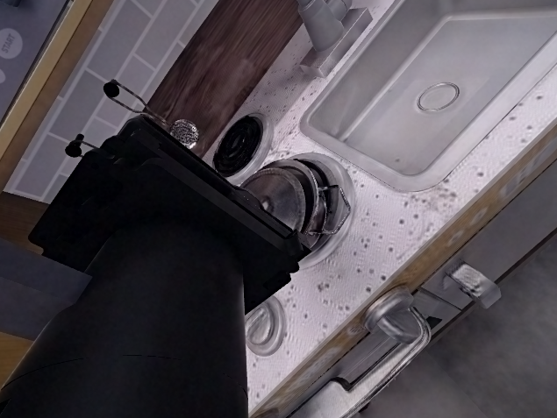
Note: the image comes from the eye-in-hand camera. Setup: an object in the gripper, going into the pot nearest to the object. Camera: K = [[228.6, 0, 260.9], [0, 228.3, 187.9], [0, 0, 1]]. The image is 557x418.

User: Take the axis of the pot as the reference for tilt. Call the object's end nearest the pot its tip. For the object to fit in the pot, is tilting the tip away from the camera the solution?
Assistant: No
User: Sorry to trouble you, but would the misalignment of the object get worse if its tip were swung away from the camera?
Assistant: Yes
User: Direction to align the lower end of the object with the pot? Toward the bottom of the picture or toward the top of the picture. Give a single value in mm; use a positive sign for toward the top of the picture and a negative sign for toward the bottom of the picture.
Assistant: 10.0
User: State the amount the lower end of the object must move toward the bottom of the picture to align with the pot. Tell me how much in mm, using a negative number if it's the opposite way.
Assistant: -10.0
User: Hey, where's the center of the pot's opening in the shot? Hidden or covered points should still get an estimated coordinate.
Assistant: (268, 207)
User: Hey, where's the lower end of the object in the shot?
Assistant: (259, 214)
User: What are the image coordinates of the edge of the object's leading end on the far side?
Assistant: (231, 199)
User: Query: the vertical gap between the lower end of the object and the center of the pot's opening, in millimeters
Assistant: 6.4 mm
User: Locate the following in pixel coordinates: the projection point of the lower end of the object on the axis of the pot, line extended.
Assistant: (264, 204)
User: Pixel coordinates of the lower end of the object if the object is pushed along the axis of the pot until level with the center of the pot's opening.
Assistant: (263, 216)
